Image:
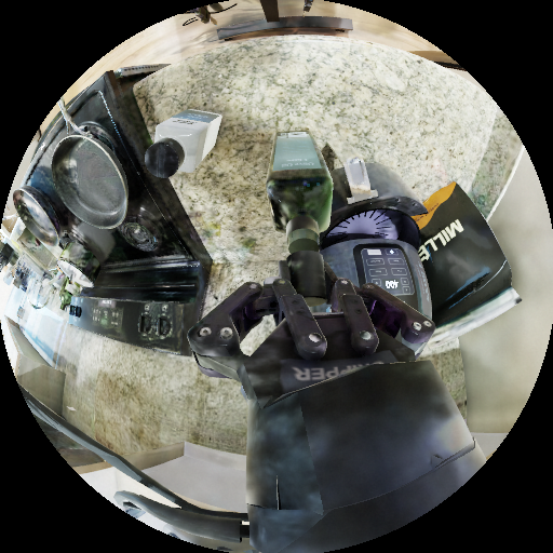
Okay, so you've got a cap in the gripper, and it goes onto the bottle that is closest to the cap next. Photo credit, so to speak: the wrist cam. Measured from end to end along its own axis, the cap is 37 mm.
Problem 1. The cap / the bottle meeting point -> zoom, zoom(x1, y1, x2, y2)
zoom(250, 210, 360, 320)
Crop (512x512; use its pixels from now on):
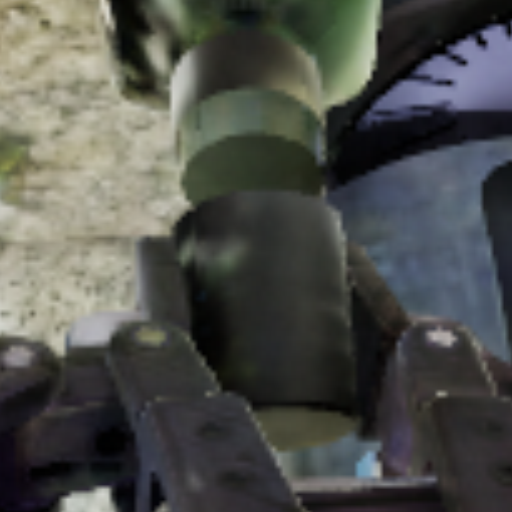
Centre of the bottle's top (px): (252, 182)
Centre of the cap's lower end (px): (256, 232)
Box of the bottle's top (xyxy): [180, 132, 324, 227]
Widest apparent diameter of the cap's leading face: 169 px
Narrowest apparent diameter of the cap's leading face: 78 px
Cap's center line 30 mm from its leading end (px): (267, 390)
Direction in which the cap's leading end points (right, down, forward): [0.00, -0.92, 0.38]
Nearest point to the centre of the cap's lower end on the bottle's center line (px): (256, 237)
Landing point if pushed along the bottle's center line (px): (253, 177)
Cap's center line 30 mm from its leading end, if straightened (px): (264, 377)
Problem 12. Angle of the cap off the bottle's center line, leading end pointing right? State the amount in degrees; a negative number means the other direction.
-0.6
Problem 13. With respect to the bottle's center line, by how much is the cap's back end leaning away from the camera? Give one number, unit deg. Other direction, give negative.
10.8
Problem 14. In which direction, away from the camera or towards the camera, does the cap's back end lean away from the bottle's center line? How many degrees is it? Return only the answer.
Away, 10.8 degrees
